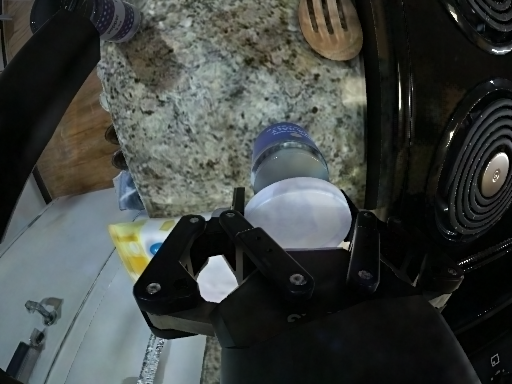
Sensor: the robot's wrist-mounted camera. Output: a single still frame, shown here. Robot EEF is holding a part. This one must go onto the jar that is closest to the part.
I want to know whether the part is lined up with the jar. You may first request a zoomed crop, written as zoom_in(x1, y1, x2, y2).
zoom_in(210, 100, 370, 260)
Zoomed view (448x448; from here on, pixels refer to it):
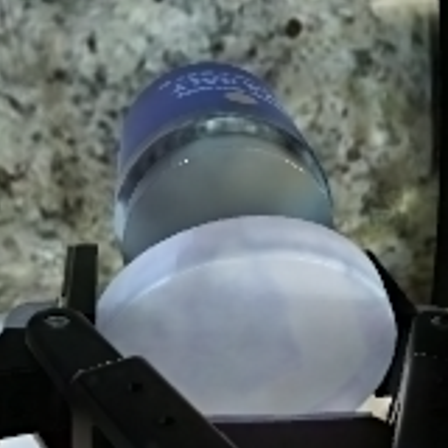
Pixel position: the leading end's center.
(239, 337)
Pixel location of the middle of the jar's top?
(230, 248)
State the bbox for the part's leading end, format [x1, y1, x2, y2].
[89, 214, 384, 425]
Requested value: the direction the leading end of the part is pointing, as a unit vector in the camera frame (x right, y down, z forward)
[-0.02, -0.63, 0.77]
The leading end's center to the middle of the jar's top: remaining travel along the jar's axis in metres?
0.0394 m
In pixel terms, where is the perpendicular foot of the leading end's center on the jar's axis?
(251, 334)
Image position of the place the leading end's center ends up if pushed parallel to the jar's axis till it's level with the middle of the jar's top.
(220, 250)
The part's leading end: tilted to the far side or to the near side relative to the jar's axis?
near side
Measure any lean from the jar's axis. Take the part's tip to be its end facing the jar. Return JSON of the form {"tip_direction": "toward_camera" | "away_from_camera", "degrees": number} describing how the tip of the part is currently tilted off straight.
{"tip_direction": "toward_camera", "degrees": 10}
